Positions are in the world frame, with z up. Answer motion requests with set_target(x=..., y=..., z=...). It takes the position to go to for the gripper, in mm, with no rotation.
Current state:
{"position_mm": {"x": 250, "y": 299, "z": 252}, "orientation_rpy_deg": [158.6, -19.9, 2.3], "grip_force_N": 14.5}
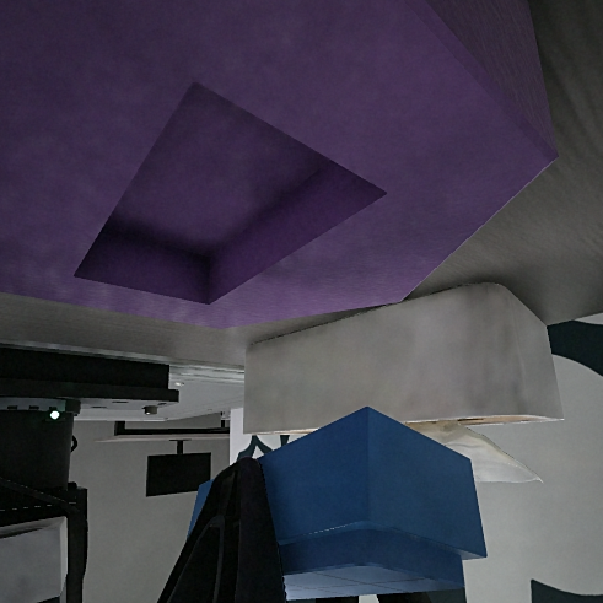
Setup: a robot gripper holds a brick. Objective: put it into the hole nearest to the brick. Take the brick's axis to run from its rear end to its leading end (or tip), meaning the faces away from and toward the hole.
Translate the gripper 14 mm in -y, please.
set_target(x=250, y=285, z=252)
